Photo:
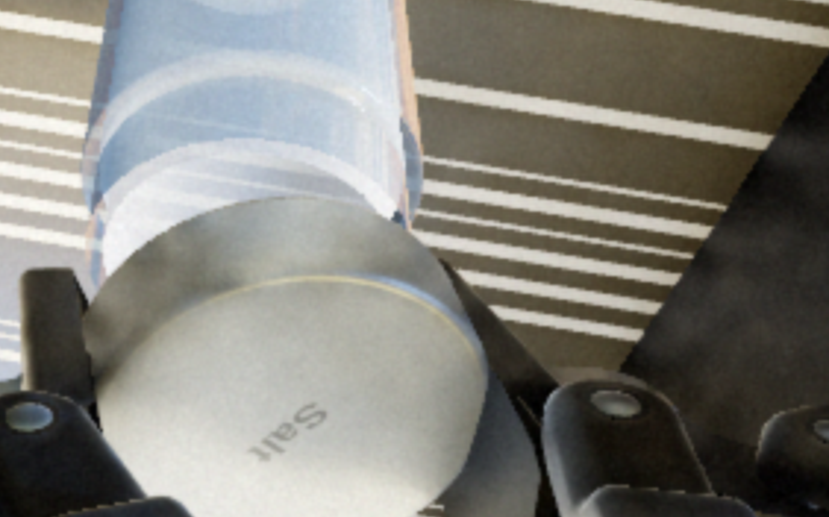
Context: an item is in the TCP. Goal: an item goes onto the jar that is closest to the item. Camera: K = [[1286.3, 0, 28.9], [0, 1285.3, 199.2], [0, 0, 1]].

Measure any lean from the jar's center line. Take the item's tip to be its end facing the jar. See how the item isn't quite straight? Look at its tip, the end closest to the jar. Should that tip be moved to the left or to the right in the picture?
Right
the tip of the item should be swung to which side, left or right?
right
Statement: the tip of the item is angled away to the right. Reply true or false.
false
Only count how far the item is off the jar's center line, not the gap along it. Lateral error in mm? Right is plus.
2.5 mm
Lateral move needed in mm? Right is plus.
-2.5 mm
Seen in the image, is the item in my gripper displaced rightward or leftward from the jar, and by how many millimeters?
Rightward, 2.5 mm
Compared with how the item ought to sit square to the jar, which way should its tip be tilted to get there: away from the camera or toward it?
Toward it
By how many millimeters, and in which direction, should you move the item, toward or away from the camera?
3.1 mm toward the camera
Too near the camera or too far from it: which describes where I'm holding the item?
Too far from it.
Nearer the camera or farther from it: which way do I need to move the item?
Nearer the camera.
